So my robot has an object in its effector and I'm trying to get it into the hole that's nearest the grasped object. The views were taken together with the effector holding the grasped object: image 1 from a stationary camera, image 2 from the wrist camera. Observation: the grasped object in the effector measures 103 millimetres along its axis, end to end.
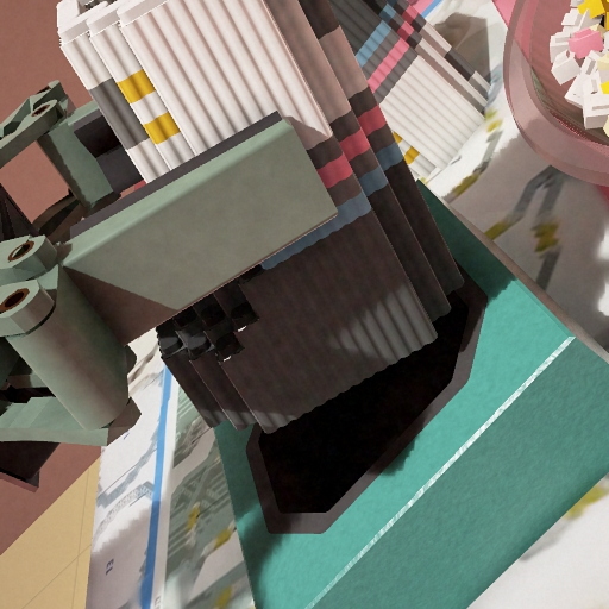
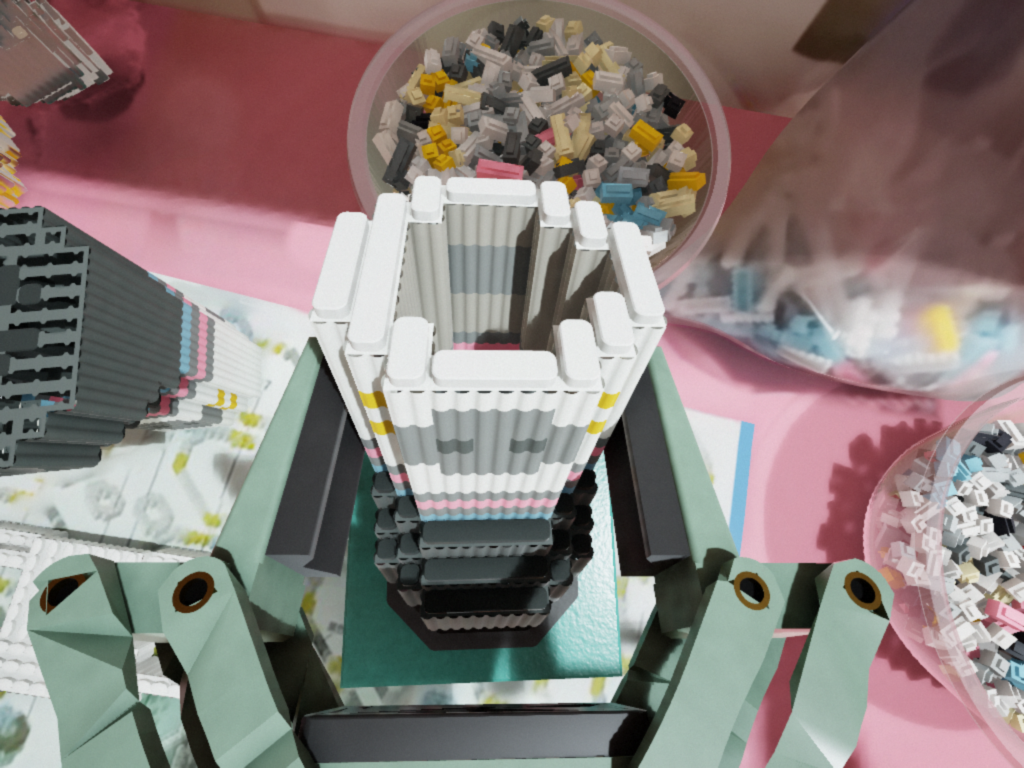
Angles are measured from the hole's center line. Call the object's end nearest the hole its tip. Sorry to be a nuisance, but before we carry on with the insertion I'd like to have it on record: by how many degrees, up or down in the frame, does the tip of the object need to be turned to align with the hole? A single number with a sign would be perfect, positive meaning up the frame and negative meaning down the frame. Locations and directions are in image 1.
+20.6°

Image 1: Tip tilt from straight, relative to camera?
8.4° away from the camera.

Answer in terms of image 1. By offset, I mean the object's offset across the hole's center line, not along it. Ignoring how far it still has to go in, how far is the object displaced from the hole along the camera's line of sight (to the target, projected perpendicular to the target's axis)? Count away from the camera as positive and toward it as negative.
-3 mm

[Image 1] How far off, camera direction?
3 mm too close to the camera.

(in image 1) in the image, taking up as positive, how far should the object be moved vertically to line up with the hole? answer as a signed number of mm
-8 mm
